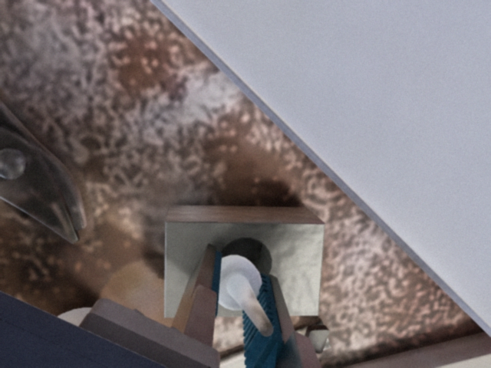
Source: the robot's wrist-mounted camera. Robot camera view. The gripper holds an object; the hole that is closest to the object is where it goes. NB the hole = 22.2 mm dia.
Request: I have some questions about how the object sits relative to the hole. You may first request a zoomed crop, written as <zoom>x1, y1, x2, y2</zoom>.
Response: <zoom>80, 128, 320, 368</zoom>
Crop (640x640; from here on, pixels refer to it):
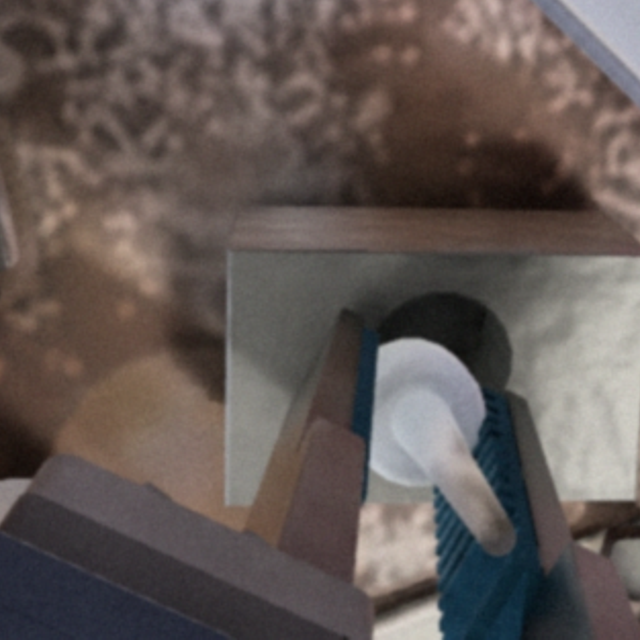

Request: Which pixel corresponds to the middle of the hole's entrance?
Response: (440, 362)

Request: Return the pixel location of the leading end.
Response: (408, 401)

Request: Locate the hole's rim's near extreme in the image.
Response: (423, 293)

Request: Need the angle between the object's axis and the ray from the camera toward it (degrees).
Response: 12

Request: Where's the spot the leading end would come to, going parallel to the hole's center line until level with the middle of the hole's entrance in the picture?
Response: (407, 396)

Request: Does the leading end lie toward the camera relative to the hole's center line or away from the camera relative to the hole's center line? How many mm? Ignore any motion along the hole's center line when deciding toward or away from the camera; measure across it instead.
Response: 3.9 mm away

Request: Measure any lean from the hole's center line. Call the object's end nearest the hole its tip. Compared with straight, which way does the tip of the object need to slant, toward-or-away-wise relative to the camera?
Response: Toward the camera

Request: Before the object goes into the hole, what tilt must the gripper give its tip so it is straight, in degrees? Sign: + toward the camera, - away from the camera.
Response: +12°

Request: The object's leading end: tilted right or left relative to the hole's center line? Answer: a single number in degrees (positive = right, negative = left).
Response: -5
